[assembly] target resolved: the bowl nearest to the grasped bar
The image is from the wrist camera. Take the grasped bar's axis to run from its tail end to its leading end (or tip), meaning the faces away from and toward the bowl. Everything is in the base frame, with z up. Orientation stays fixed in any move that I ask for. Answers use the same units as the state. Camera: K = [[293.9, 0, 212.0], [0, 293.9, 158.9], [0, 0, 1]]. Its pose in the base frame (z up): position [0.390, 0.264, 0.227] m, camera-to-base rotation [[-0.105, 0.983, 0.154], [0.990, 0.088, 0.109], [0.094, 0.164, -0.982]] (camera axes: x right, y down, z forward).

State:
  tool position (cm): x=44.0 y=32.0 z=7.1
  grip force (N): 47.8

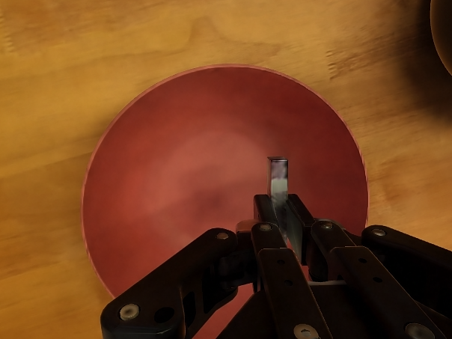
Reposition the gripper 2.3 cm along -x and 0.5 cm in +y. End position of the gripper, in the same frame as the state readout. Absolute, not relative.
x=41.7 y=32.5 z=7.1
